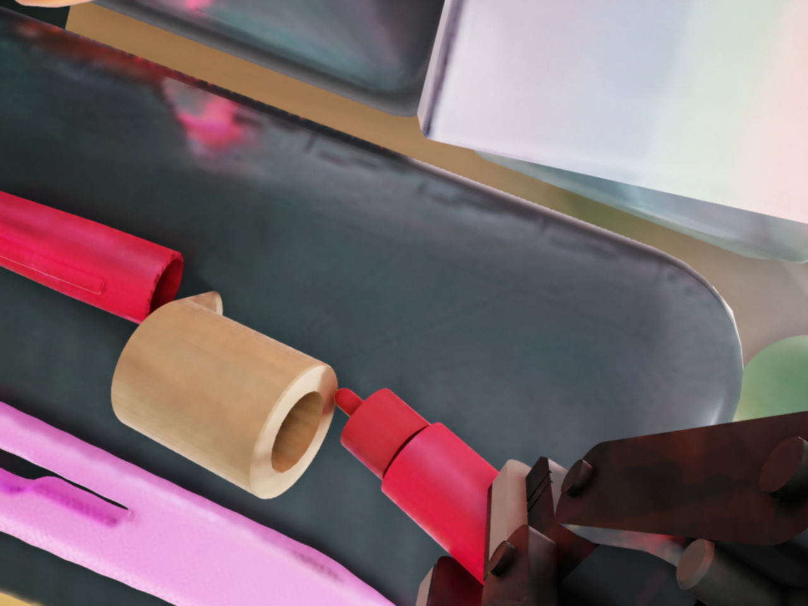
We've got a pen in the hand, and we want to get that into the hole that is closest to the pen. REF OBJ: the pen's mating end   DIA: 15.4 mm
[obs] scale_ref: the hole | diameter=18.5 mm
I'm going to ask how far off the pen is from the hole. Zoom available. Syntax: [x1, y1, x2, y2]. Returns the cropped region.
[230, 230, 590, 590]
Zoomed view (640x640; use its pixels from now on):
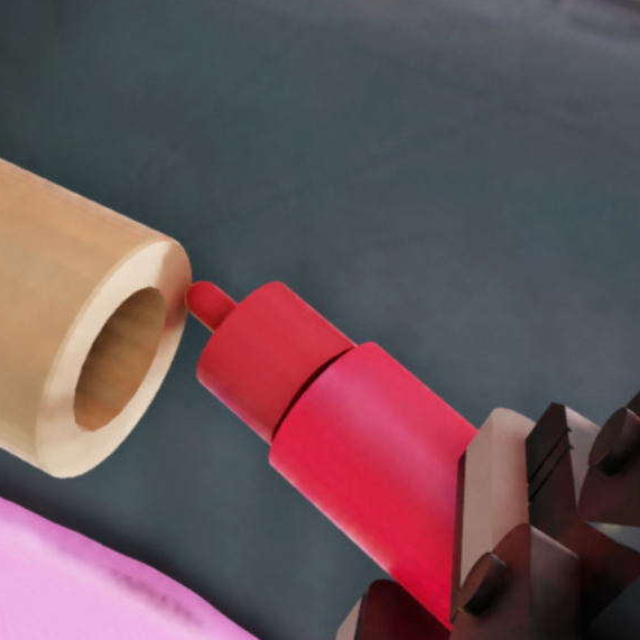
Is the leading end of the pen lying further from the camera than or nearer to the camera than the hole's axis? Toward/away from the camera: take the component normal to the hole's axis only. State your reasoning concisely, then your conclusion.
Leading end at (190, 287), hole at (121, 359)
Gap along the axis ≈ 0.6 mm
Pushed straight in, it lands at (186, 285)
Its miss has a component of 25.7 px further from the camera
Scale that way ≈ 3.25 px/mm
Offset = 25.7 / 3.25 = 7.9 mm
=> further
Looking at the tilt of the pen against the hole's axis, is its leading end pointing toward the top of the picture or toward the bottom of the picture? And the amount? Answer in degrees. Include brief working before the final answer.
Leading end at (190, 287)
30 mm back along its center line: (372, 448)
If it were straight, that would be at (409, 392)
The difference has a component of 67.2 px toward the bottom of the picture
At about 8.84 px/mm, that's 67.2 / 8.84 = 7.6 mm
Its tail end leans asin(7.6 / 30) = 15° that way, so its leading end points toward the top of the picture
=> 15° up
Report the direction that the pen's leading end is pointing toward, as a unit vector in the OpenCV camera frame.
[-0.72, -0.57, 0.39]
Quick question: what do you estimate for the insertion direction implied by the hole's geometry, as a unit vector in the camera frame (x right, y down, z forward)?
[-0.86, -0.36, 0.35]
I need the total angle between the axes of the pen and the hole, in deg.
15
